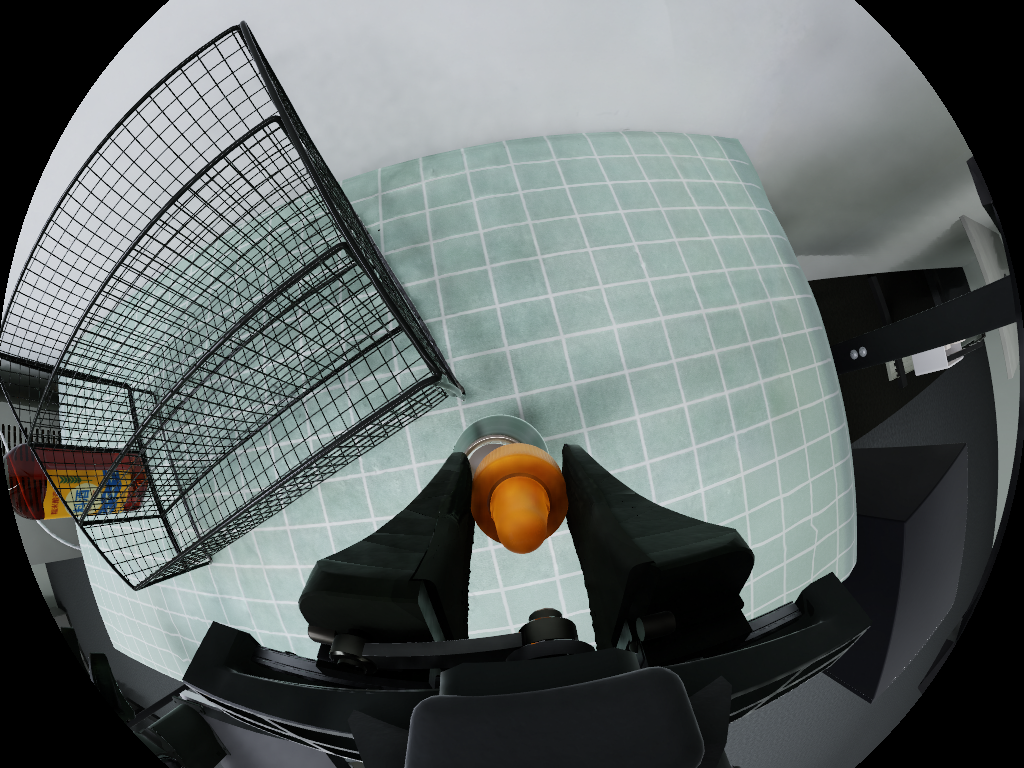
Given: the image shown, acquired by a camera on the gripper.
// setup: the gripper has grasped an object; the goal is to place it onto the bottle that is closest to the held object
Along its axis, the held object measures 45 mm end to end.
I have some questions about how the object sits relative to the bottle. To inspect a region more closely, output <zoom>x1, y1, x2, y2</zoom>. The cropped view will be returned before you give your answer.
<zoom>420, 420, 600, 600</zoom>
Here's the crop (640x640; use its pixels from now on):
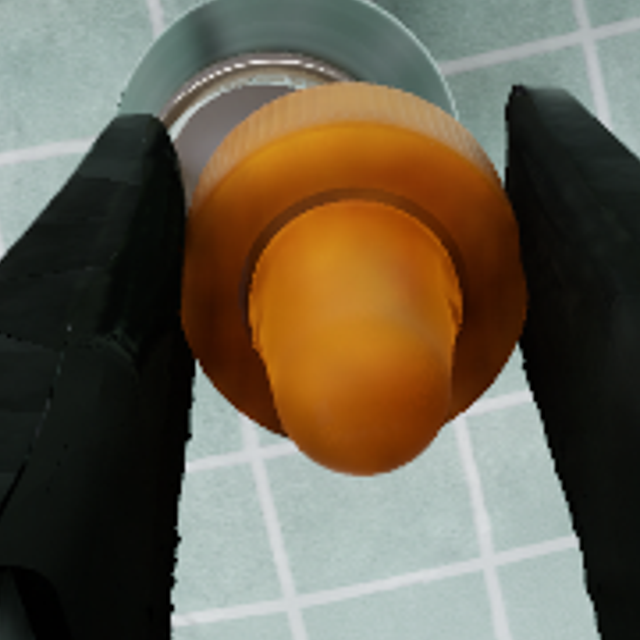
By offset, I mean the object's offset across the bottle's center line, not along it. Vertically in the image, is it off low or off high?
Low
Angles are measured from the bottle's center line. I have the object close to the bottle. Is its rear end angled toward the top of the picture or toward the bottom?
Bottom
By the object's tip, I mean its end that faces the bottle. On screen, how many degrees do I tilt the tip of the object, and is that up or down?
8°, down
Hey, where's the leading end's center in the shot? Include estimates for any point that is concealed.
(349, 239)
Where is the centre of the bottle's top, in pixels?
(270, 189)
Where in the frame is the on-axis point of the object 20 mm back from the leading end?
(354, 303)
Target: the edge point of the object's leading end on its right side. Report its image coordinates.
(509, 236)
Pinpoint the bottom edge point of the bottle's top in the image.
(271, 298)
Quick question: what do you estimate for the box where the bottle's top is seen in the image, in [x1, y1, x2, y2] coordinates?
[160, 78, 382, 297]
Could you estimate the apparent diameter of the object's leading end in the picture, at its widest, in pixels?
322
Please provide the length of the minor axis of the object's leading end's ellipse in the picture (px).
304
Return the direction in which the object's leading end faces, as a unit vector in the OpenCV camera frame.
[-0.01, 0.02, 1.00]
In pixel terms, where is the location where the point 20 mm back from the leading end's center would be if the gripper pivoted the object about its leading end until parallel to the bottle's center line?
(353, 272)
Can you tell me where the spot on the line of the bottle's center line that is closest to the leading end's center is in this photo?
(260, 213)
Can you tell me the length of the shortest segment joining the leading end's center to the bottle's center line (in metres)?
0.0090
